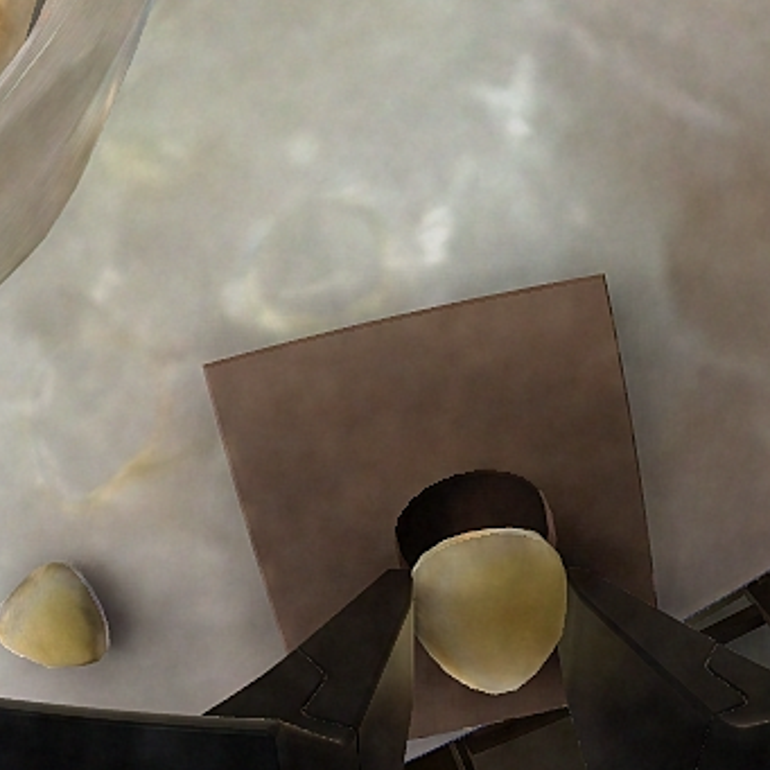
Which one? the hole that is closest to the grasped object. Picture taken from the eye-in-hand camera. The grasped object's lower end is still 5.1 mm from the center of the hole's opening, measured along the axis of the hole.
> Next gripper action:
Swing the grasped object's tail end 3° right and 11° to the near side, pivoting on its leading end. Shift the grasped object 5 mm to the near side. Then push it straight in.
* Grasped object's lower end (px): [490, 594]
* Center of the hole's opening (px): [480, 558]
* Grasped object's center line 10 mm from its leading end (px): [497, 630]
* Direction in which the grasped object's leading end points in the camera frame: [-0.03, -0.44, 0.90]
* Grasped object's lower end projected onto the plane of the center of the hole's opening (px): [487, 583]
